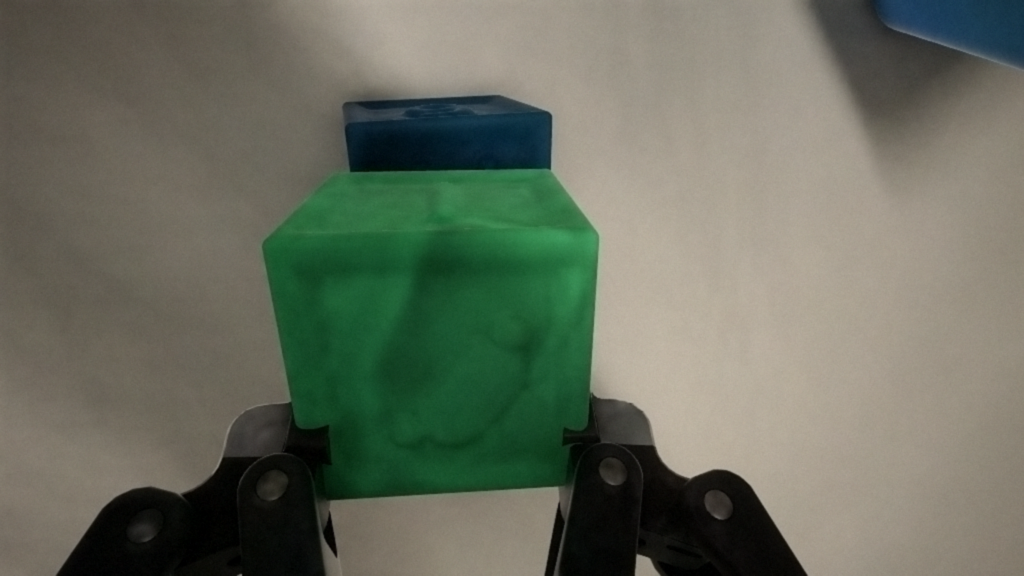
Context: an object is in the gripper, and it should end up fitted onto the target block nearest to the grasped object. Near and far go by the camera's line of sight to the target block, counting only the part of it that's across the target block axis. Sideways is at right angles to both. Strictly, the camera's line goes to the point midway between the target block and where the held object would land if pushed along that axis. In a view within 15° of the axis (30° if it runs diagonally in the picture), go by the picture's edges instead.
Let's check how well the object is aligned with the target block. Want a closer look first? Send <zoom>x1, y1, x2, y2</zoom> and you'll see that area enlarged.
<zoom>190, 0, 670, 480</zoom>
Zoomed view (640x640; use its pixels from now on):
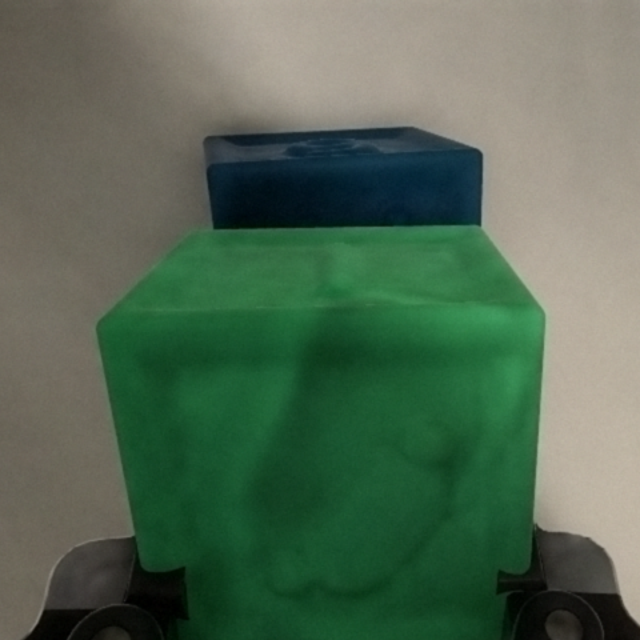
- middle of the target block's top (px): [359, 292]
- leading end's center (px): [344, 361]
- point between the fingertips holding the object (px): [344, 407]
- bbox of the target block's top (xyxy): [204, 149, 485, 426]
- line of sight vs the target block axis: 20°
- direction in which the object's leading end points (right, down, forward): [-0.08, -0.40, 0.91]
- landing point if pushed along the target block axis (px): [334, 341]
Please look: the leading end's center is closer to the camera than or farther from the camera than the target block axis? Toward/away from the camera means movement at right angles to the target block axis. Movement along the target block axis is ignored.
farther
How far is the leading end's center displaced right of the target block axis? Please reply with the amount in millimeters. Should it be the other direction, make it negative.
-9.5
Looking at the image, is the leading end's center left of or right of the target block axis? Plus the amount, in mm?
9.5 mm left
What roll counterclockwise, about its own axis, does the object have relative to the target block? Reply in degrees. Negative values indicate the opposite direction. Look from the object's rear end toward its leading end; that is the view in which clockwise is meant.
-1
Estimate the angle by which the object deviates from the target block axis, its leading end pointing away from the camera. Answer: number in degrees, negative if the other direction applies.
6
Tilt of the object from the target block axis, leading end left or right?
right
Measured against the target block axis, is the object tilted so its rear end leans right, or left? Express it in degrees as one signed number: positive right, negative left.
-10
